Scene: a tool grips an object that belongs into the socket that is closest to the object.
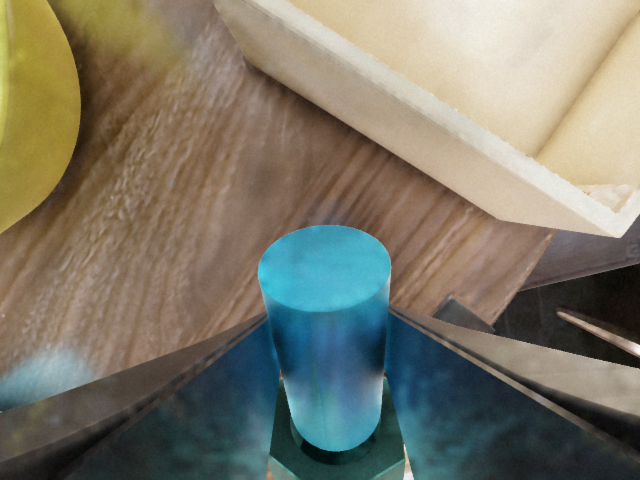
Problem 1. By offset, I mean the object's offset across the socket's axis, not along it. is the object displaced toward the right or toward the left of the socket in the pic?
toward the right

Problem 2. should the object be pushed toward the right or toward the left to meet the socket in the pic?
toward the left

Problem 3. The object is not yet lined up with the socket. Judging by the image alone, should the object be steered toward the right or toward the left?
Toward the left

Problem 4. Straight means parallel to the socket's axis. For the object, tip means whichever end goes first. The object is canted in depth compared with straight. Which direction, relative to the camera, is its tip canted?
Away from the camera
